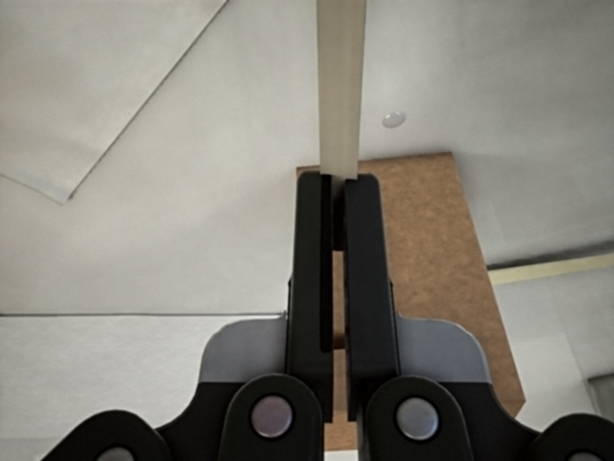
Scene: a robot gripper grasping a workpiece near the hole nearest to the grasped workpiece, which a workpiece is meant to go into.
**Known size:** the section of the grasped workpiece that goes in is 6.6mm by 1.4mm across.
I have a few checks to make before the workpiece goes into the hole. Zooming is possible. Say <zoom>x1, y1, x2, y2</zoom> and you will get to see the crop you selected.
<zoom>220, 120, 500, 400</zoom>
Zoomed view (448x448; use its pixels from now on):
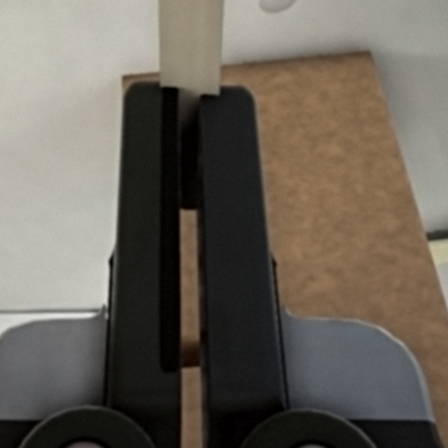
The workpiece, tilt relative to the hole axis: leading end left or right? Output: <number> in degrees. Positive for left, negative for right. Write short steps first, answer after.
Leading end at (188,207)
20 mm back along its center line: (190,94)
If it were straight, that would be at (175,102)
The difference has a component of 15.2 px right
At about 8.92 px/mm, that's 15.2 / 8.92 = 1.7 mm
Its back end leans asin(1.7 / 20) = 5° that way, so its leading end points left
Answer: 5
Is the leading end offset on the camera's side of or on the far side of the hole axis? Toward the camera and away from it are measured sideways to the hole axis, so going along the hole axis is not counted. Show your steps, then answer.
Leading end at (188,207), hole at (199,350)
Gap along the axis ≈ 33.7 mm
Pushed straight in, it lands at (202,327)
Its miss has a component of 22.5 px away from the camera
Scale that way ≈ 5.61 px/mm
Offset = 22.5 / 5.61 = 4.0 mm
Answer: Far side
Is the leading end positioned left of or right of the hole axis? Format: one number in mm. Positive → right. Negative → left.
1.0
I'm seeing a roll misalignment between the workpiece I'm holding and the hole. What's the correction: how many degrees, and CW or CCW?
9° CCW
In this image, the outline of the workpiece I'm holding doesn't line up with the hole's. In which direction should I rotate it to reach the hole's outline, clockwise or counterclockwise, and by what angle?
Counterclockwise, 9°.
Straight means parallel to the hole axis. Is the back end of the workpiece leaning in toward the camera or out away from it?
away
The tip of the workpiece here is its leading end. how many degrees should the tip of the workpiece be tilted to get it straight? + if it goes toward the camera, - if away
-3°
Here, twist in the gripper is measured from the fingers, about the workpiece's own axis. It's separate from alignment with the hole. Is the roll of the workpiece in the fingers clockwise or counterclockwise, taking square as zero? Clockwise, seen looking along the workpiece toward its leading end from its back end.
Clockwise
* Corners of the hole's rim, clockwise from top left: (164,337), (231,332), (234,364), (166,369)
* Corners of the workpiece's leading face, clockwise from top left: (167,201), (209,204), (208,212), (166,209)
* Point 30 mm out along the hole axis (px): (185,248)
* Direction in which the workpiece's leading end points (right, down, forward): [0.03, 0.66, 0.75]
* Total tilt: 6 degrees
